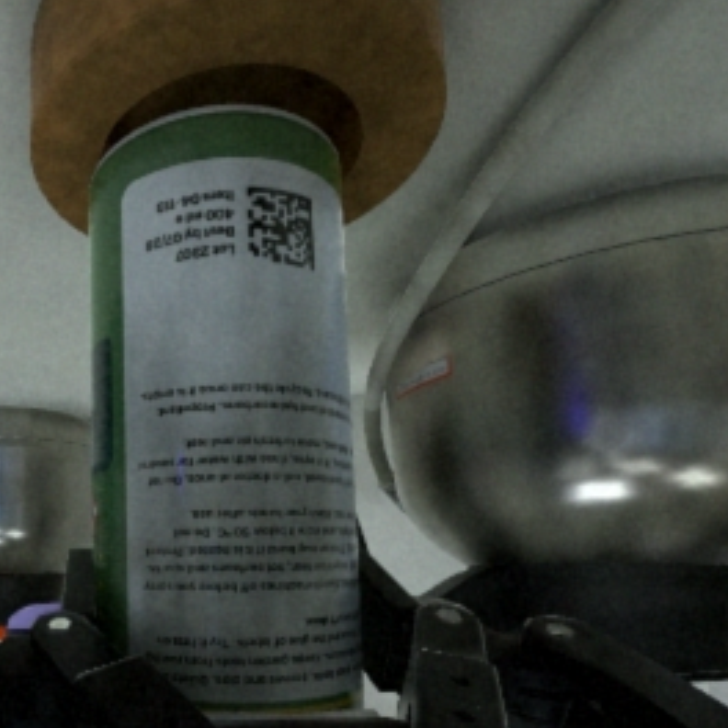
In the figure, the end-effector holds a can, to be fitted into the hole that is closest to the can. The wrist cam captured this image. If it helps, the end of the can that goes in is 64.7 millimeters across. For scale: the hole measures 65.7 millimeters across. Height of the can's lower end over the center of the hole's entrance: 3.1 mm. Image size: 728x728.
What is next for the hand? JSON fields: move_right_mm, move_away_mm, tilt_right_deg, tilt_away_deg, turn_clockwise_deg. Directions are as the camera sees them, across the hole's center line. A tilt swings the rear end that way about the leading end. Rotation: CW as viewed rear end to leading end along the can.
{"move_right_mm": 4.3, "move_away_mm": -3.2, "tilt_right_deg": 0, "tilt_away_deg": -1, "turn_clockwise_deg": 0}
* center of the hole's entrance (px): (226, 167)
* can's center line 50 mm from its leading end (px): (215, 373)
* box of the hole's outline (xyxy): [100, 64, 363, 235]
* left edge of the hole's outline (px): (102, 182)
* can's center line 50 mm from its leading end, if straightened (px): (215, 372)
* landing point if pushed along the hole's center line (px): (210, 177)
